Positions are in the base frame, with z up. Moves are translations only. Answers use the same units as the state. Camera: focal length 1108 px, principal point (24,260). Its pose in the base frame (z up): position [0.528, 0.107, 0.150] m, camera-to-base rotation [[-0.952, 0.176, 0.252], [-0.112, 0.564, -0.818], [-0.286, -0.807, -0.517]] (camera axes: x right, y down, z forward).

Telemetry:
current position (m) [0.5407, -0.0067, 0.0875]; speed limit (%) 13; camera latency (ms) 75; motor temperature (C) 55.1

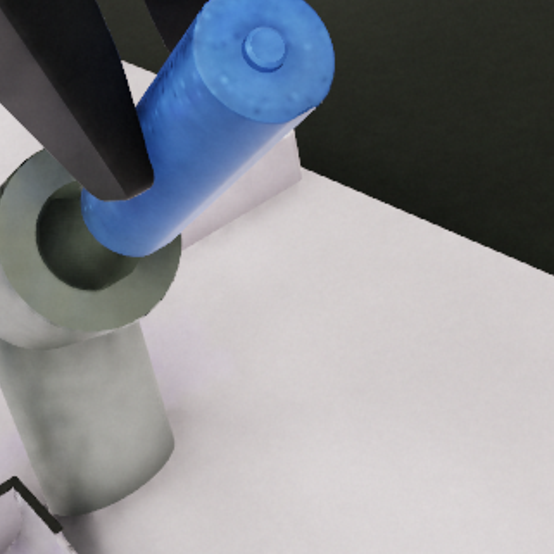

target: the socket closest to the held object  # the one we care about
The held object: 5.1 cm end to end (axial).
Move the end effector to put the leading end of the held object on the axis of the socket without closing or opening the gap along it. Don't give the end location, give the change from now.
[0.0045, 0.0036, -0.0004]
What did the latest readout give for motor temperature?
55.1 C
